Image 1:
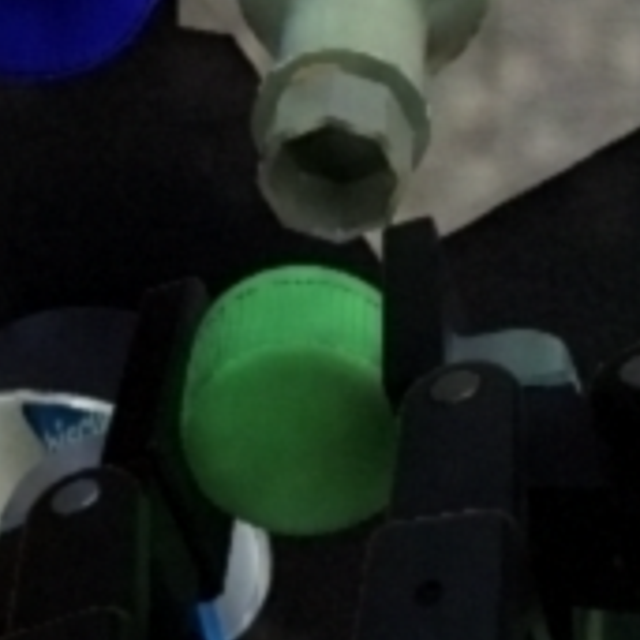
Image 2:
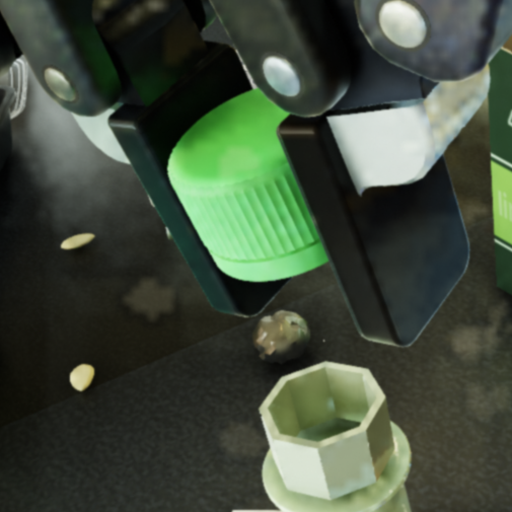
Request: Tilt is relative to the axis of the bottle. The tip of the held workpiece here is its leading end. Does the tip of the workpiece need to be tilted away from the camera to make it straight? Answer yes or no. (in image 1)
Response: no
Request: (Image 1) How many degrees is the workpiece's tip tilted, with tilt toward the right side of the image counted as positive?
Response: -3.9°
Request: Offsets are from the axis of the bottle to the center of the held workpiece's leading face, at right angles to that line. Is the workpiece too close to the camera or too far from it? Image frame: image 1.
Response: Too far
